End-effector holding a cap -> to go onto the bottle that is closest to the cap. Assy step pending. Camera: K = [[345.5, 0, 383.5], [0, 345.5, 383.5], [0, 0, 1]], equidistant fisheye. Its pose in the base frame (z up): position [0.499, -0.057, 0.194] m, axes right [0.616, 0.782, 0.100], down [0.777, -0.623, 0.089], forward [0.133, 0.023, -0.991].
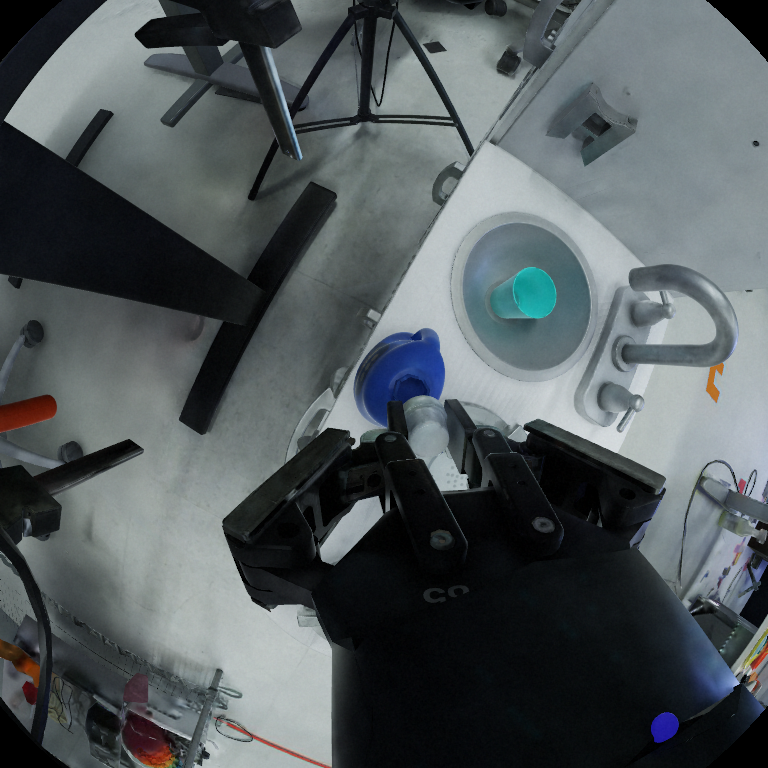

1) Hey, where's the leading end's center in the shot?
(421, 416)
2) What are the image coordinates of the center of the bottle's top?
(412, 392)
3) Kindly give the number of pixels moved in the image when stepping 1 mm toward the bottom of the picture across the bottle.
1.9
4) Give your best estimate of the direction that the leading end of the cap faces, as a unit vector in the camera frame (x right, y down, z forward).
[-0.06, -0.40, 0.91]
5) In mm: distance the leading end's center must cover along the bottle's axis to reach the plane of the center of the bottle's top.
Can't tell exactly from nearly end-on: probably 0 to 10 mm. A side view would help.
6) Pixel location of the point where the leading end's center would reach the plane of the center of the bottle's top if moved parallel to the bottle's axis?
(418, 413)
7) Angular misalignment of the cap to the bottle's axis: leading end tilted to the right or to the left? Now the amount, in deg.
right, 2 deg
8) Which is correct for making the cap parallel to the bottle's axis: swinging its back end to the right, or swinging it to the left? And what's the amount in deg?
right, 2 deg
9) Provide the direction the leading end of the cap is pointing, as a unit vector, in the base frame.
[-0.23, 0.22, -0.95]
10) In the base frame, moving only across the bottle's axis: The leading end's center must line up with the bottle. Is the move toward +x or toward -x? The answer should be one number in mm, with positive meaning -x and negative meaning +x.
+11.1
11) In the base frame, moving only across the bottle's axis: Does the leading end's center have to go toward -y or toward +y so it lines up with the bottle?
+y
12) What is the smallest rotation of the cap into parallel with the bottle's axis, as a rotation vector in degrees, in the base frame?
[-13, -13, 0]
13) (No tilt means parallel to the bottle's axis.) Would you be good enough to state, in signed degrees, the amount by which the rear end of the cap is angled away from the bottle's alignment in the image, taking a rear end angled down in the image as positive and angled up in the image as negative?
+19°
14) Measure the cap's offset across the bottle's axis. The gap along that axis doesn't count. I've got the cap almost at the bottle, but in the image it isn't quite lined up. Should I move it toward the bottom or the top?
top
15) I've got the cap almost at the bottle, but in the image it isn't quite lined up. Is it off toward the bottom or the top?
bottom
